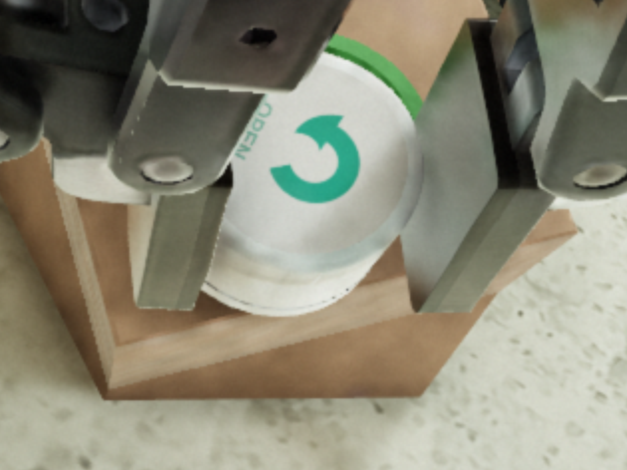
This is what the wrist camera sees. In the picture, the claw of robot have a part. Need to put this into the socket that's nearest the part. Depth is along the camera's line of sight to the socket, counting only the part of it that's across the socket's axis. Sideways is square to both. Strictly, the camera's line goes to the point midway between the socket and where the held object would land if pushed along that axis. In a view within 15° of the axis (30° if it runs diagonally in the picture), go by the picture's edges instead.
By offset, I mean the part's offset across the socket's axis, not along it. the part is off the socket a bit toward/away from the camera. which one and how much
toward, 14.5 mm
